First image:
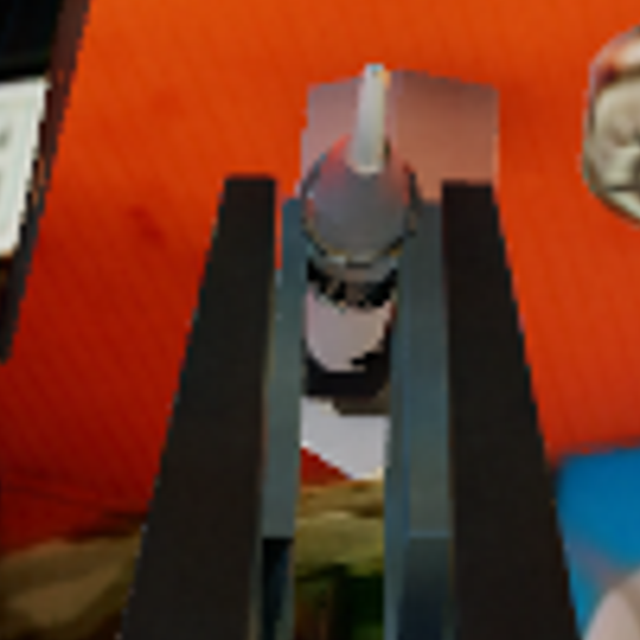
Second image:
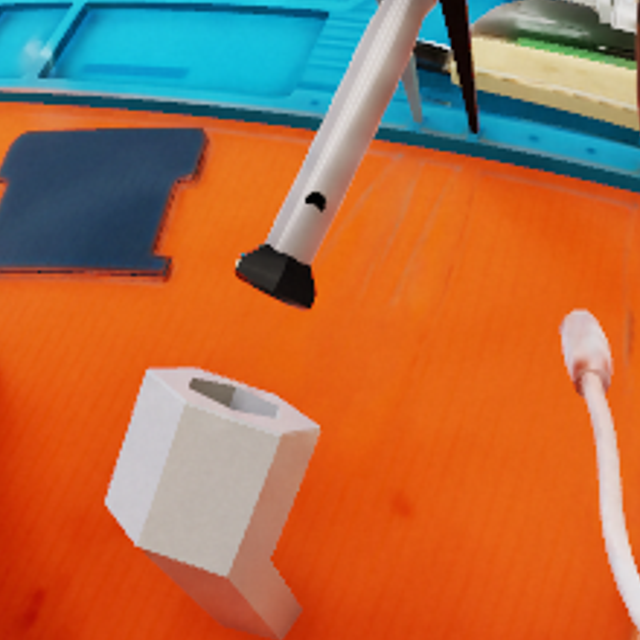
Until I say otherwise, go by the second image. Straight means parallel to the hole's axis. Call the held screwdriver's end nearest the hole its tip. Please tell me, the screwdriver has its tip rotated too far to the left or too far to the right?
Too far to the left.
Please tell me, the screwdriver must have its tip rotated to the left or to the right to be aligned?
To the right.
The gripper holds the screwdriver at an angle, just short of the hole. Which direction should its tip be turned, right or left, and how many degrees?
Right, 8 degrees
